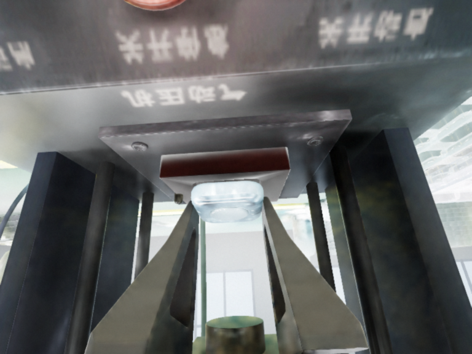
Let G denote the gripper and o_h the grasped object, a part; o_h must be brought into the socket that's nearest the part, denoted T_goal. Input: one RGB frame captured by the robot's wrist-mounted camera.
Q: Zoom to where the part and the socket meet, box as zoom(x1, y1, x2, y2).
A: zoom(120, 50, 310, 240)
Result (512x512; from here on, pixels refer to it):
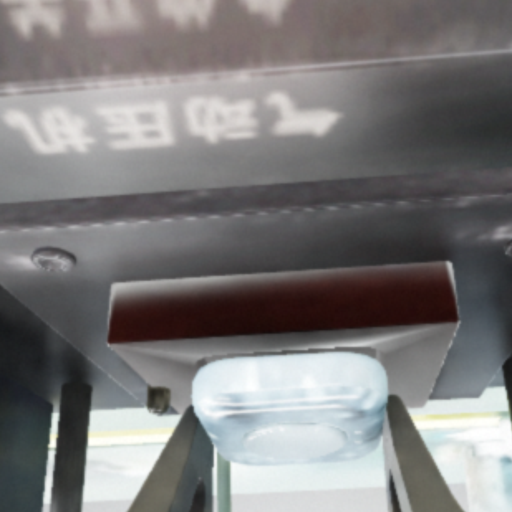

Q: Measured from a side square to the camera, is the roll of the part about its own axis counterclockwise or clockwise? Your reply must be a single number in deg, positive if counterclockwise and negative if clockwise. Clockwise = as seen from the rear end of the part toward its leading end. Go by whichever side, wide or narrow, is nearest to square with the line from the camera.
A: 4

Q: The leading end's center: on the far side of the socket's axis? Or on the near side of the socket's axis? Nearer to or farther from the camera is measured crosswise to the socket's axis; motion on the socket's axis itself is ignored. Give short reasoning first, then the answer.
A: Leading end at (294, 395), socket at (295, 382)
Gap along the axis ≈ 13.5 mm
Pushed straight in, it lands at (292, 338)
Its miss has a component of 42.9 px to the near side
Scale that way ≈ 1.28 px/mm
Offset = 42.9 / 1.28 = 33.5 mm
So: Near side

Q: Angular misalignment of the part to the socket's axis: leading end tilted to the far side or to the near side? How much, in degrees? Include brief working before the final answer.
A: If it were straight, the part would be seen about 74° from end-on
It's seen about 67° from end-on
Its rear end leans 74 - 67 = 7° to the near side, so its leading end points to the far side
So: Far side, 7 degrees

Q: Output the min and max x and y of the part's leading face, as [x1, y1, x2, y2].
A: [185, 345, 386, 433]

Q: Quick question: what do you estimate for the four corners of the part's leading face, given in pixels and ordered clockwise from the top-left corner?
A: (185, 356), (386, 345), (376, 425), (224, 433)

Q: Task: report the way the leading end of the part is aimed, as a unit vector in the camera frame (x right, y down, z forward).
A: [-0.04, -0.89, 0.46]

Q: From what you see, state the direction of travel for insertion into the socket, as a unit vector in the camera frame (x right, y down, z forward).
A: [-0.04, -0.93, 0.35]
